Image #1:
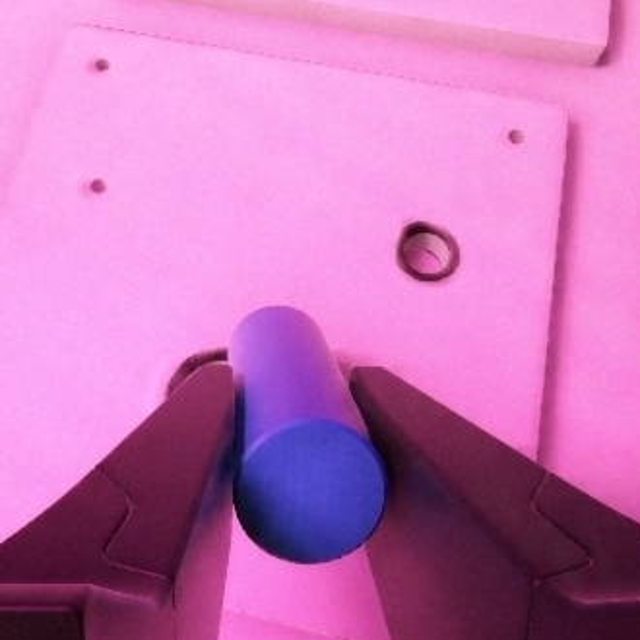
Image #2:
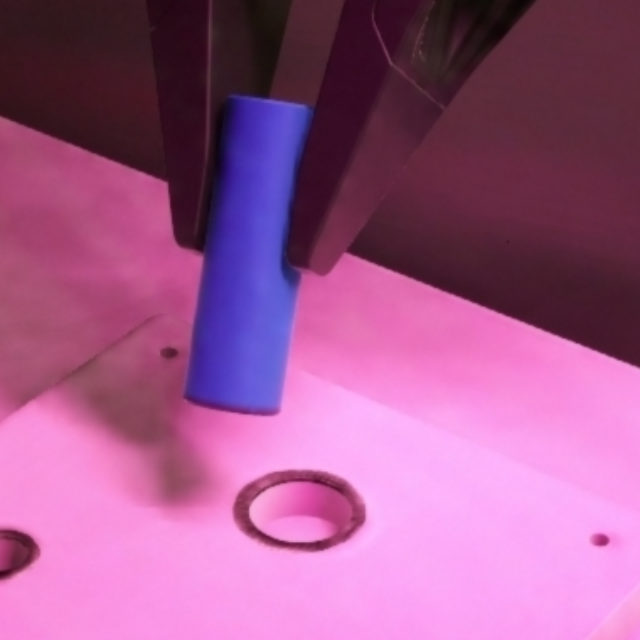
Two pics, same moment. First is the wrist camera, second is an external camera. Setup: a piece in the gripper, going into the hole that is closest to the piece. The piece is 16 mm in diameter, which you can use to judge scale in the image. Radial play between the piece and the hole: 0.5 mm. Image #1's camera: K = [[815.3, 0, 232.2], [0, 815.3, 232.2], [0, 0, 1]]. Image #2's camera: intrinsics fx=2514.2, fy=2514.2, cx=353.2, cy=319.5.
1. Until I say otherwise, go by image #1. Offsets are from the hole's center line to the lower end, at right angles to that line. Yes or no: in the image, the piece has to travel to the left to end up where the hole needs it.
Yes
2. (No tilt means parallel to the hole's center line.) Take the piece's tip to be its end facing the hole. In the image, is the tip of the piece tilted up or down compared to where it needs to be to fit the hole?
up
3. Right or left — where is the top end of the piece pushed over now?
It is pushed over to the right.
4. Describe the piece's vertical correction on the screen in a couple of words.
Move it down
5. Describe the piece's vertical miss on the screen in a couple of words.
Too far up
